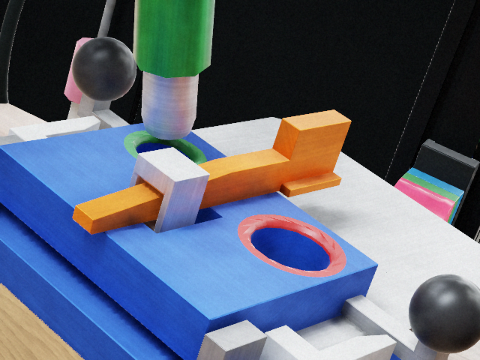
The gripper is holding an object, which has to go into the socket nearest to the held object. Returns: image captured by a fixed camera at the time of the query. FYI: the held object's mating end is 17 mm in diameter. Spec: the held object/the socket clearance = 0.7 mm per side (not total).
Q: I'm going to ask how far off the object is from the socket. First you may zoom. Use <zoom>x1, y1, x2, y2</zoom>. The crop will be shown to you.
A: <zoom>10, 0, 290, 280</zoom>
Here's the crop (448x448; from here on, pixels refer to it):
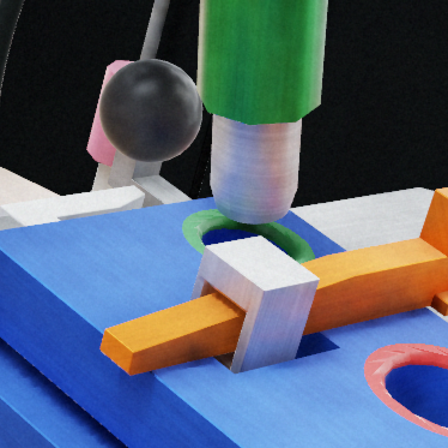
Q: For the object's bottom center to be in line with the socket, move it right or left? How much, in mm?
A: right, 1.3 mm
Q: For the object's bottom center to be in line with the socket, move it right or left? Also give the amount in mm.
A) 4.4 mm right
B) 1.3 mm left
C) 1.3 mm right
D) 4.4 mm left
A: C
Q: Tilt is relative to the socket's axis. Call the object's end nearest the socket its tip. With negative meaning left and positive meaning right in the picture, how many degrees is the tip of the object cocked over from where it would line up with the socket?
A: 11°
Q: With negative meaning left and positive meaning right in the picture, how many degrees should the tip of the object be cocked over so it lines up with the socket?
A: -11°
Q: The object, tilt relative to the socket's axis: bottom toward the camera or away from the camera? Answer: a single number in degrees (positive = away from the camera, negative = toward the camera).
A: 5
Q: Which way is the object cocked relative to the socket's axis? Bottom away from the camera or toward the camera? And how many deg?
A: away, 5°
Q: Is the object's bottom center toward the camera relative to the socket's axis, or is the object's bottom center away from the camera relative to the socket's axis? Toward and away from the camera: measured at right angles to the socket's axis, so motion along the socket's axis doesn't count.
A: away
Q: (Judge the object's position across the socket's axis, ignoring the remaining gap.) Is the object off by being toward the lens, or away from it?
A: Away from the lens, 3.5 mm.
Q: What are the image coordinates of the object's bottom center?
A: (252, 206)
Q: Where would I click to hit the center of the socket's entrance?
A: (248, 242)
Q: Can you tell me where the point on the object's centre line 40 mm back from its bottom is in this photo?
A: (262, 18)
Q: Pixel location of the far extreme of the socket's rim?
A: (254, 222)
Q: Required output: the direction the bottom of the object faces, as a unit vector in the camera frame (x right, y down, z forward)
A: [-0.08, 0.85, 0.51]
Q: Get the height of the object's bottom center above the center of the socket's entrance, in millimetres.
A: 6.1 mm
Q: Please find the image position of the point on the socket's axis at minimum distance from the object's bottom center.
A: (256, 215)
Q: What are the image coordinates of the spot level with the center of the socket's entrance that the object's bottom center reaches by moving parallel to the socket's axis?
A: (244, 233)
